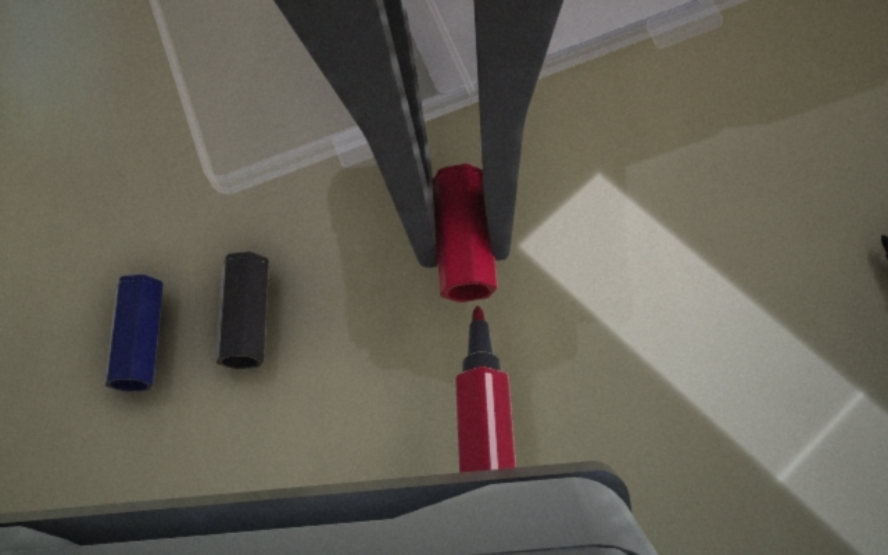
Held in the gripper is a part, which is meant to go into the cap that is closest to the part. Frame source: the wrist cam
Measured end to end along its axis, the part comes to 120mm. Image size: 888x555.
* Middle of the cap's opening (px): [468, 292]
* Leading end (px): [477, 305]
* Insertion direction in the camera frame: [-0.07, -0.92, 0.38]
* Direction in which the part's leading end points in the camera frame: [-0.03, -0.79, 0.62]
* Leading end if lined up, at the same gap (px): [469, 306]
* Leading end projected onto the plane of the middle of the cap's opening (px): [476, 291]
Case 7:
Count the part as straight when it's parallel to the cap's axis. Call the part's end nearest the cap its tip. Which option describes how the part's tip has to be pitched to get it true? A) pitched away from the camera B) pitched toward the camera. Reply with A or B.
B
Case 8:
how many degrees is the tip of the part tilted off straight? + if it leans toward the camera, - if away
-16°
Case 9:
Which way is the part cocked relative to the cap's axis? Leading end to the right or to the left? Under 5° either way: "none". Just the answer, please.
none
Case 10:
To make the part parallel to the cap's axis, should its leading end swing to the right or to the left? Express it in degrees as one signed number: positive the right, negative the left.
-1
